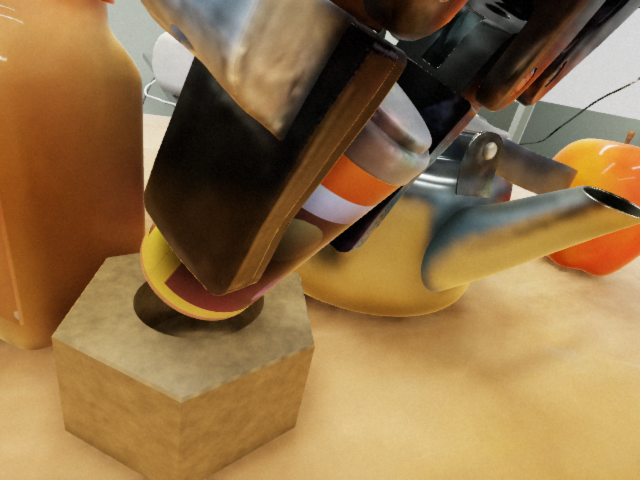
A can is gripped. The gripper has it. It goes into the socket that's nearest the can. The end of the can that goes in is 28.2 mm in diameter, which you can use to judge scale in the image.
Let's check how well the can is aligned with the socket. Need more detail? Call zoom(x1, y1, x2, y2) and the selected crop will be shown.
zoom(10, 180, 310, 480)
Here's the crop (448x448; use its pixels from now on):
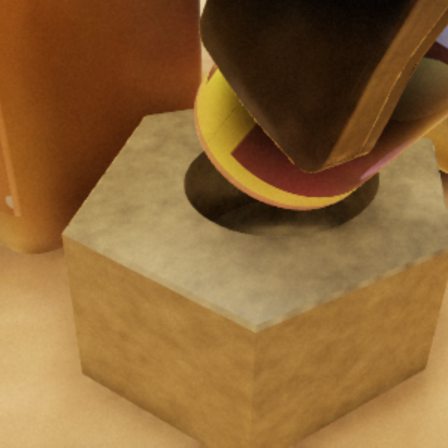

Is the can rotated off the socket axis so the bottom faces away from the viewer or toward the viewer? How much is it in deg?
24° away

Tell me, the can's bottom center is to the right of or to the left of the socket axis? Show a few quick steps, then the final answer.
Bottom at (284, 131), socket at (287, 174)
Gap along the axis ≈ 10.1 mm
Pushed straight in, it lands at (280, 185)
Its miss has a component of 6.2 px to the left
Scale that way ≈ 6.38 px/mm
Offset = 6.2 / 6.38 = 1.0 mm
Answer: left

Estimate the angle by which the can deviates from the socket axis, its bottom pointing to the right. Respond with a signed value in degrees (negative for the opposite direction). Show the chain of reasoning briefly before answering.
Bottom at (284, 131)
10 mm back along its center line: (317, 97)
If it were straight, that would be at (287, 73)
The difference has a component of 30.9 px to the right
At about 7.16 px/mm, that's 30.9 / 7.16 = 4.3 mm
Its top leans asin(4.3 / 10) = 25° that way, so its bottom points to the left
Answer: -25

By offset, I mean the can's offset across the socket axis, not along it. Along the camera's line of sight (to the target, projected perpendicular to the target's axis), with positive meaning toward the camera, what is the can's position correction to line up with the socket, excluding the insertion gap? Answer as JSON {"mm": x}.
{"mm": -2.8}

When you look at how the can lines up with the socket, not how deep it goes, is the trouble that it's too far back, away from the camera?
No

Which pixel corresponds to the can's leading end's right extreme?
(360, 155)

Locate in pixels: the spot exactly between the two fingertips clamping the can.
(384, 76)

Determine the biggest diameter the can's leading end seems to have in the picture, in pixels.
184

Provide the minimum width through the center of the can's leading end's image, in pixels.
138

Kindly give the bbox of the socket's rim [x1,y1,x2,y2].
[184, 127, 378, 236]

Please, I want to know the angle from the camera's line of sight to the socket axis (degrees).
54

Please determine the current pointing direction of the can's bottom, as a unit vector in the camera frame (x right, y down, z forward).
[-0.66, 0.54, 0.53]
